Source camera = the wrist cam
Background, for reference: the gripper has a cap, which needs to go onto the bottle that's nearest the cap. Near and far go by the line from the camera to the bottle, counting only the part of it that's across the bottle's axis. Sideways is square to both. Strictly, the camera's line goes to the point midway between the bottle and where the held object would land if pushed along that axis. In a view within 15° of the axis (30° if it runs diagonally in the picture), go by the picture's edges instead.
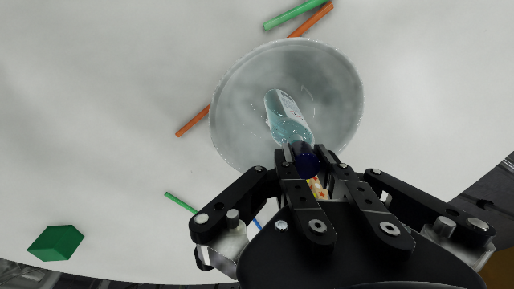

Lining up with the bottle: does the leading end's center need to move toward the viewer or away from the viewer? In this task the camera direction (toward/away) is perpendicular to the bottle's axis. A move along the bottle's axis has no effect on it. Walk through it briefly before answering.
Leading end at [299, 152], bottle at [294, 140]
Gap along the axis ≈ 13.5 mm
Pushed straight on, it lands at [296, 144]
Its miss has a component of 3.6 px away from the viewer
Scale that way ≈ 0.81 px/mm
Offset = 3.6 / 0.81 = 4.4 mm
So: Toward

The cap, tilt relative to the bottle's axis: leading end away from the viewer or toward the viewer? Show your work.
Leading end at [299, 152]
20 mm back along its center line: [303, 163]
If it were straight, that would be at [305, 167]
The difference has a component of 4.0 px toward the viewer
At about 0.86 px/mm, that's 4.0 / 0.86 = 4.7 mm
Its back end leans asin(4.7 / 20) = 14° that way, so its leading end points away from the viewer
So: Away
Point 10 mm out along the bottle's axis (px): [297, 146]
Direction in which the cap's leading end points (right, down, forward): [0.03, -0.40, 0.92]
